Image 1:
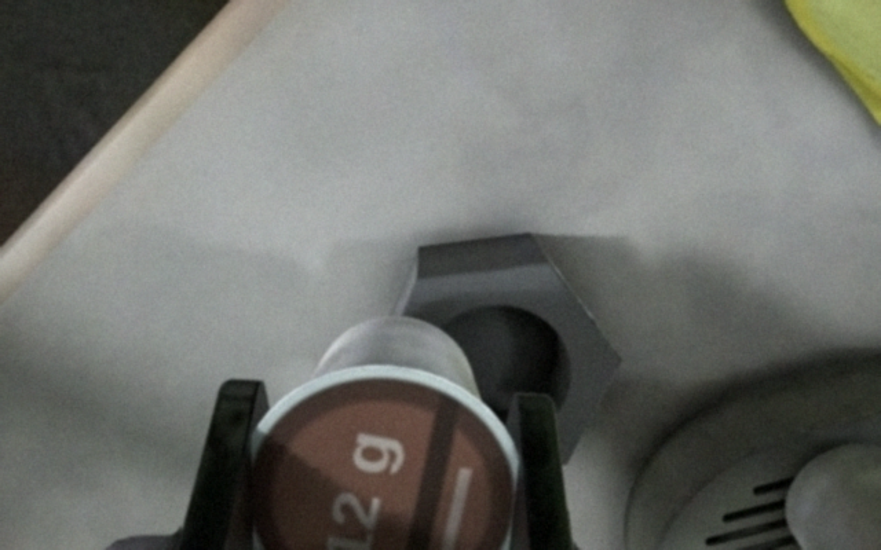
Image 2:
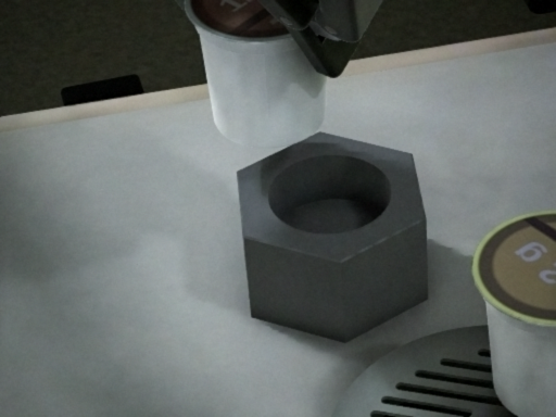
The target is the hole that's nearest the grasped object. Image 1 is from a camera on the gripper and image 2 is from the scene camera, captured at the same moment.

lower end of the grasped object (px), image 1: (395, 388)
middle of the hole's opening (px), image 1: (495, 376)
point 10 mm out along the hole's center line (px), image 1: (499, 393)
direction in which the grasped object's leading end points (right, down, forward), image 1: [-0.01, -0.25, 0.97]
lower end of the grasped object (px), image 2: (270, 116)
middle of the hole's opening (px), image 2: (329, 193)
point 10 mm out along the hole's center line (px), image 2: (328, 169)
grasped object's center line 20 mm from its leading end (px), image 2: (266, 65)
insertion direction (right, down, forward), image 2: [0.06, 0.77, 0.64]
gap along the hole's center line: 18 mm
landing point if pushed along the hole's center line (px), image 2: (273, 160)
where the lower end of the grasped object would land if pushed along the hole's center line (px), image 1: (399, 357)
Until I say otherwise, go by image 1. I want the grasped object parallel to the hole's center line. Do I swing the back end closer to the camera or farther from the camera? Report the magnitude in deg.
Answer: 1° farther
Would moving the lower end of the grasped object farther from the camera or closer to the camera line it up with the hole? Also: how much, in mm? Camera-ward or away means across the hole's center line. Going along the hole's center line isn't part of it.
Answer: 7 mm farther
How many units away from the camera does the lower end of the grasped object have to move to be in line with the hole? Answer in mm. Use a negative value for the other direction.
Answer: 7
